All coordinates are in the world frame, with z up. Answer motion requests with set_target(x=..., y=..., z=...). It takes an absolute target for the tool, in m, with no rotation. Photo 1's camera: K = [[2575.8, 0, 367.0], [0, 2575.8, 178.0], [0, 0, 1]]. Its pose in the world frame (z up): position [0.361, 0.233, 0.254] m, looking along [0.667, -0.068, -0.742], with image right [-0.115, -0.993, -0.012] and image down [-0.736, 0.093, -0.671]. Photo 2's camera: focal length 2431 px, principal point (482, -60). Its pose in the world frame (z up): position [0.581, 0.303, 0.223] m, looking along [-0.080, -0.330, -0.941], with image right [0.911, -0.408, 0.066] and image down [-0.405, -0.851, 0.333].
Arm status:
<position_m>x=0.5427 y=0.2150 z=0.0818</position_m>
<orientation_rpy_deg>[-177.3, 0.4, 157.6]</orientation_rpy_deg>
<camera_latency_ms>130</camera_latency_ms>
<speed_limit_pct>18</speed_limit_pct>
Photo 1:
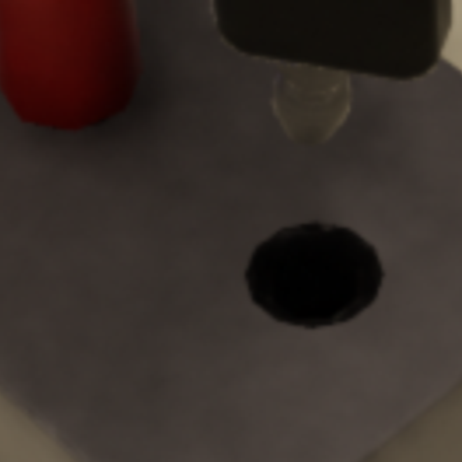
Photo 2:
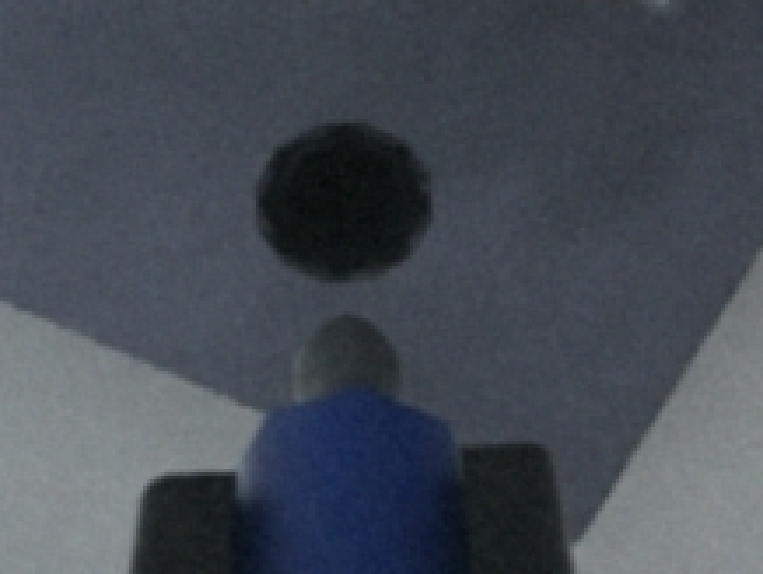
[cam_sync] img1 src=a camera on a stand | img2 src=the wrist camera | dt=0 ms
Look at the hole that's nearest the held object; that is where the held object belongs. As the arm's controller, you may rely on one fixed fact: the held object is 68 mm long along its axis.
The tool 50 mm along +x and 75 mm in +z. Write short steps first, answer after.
Now at x=0.5427 y=0.2150 z=0.0818
Move by x=0.0500 y=0.0000 z=0.0750
x: 0.5427 + 0.0500 = 0.5927
y: 0.2150 + 0.0000 = 0.2150
z: 0.0818 + 0.0750 = 0.1568
=> set_target(x=0.5927, y=0.2150, z=0.1568)
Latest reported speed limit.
18%
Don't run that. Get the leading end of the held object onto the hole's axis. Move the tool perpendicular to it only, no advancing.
set_target(x=0.5428, y=0.2151, z=0.0818)
